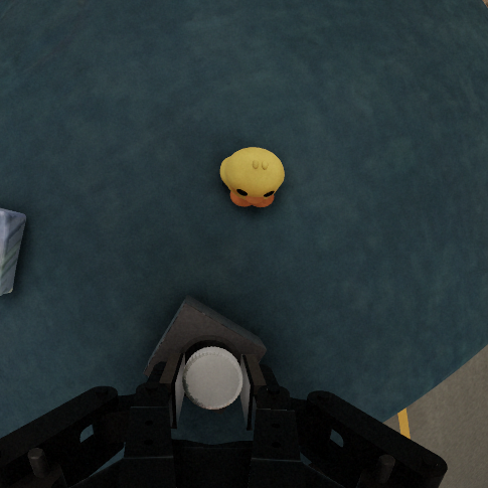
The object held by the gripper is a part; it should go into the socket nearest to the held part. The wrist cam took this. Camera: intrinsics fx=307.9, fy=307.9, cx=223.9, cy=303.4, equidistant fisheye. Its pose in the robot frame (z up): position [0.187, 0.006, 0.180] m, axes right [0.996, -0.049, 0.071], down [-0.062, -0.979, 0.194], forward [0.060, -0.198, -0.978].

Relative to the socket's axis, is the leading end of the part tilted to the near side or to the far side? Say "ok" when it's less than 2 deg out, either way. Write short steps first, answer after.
If it were straight, the part would be seen about 24° from end-on
It's seen about 11° from end-on
Its back end leans 24 - 11 = 13° to the near side, so its leading end points to the far side
Final answer: far side
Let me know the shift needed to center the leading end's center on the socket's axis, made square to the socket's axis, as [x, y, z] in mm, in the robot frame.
[-1.4, 1.6, 0.0]
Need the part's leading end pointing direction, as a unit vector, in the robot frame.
[0.02, -0.23, -0.97]
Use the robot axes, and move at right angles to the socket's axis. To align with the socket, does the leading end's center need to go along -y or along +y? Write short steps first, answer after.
Move right ≈ -1.4 mm, along [1.00, 0.00, 0.00]
Move to the far side ≈ -1.6 mm, along [0.00, -1.00, 0.00]
y: -1.4 × 0.0 + -1.6 × -1.0 = 1.6 mm
Final answer: +y
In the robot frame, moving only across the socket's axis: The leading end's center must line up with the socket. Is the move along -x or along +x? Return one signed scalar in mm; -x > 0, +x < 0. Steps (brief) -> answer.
Move right ≈ -1.4 mm, along [1.00, 0.00, 0.00]
Move to the far side ≈ -1.6 mm, along [0.00, -1.00, 0.00]
x: -1.4 × 1.0 + -1.6 × 0.0 = -1.4 mm
Final answer: 1.4
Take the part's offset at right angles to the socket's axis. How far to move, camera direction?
1.6 mm toward the camera.
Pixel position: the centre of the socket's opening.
x=209, y=366
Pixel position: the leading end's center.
x=212, y=374
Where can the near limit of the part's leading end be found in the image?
x=210, y=346
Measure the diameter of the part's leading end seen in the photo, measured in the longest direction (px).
57 px
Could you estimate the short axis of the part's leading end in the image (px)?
55 px
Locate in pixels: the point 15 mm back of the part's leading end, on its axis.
x=212, y=380
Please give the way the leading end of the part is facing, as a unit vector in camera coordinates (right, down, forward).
[-0.04, 0.03, 1.00]
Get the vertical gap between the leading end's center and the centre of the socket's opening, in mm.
7.2 mm
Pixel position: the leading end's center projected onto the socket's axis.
x=209, y=371
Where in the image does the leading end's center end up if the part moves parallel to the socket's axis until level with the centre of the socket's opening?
x=212, y=369
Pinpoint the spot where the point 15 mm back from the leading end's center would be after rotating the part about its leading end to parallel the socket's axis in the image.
x=213, y=387
